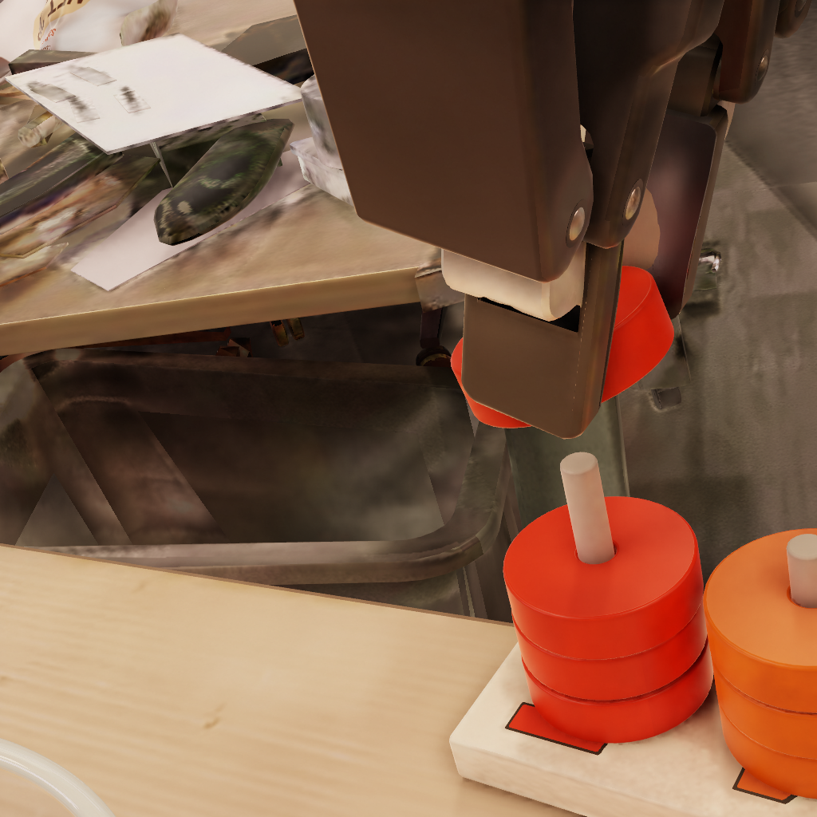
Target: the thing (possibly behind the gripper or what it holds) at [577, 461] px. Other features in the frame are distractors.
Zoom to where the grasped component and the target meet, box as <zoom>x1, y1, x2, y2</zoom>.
<zoom>400, 240, 700, 540</zoom>
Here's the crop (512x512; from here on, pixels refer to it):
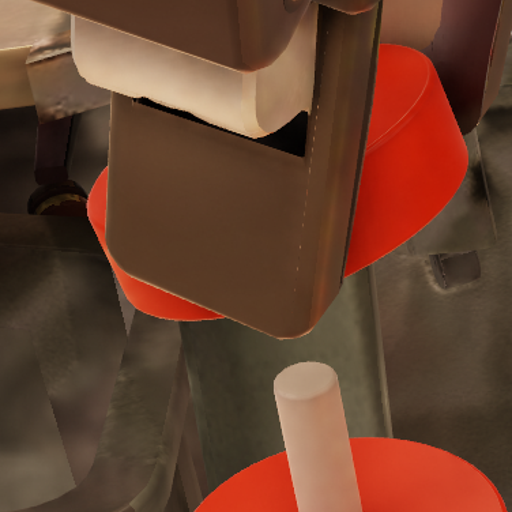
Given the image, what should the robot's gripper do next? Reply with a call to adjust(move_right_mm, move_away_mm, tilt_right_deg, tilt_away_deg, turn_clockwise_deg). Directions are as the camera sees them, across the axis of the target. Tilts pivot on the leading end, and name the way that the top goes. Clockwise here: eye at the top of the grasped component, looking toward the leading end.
adjust(-2.0, 3.0, 12, -7, 0)
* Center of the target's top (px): [304, 377]
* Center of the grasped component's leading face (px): [294, 221]
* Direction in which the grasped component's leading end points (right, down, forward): [0.42, 0.84, 0.35]
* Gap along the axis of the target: 20.6 mm
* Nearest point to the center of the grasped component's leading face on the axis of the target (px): [271, 211]
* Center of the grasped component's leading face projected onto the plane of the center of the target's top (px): [326, 389]
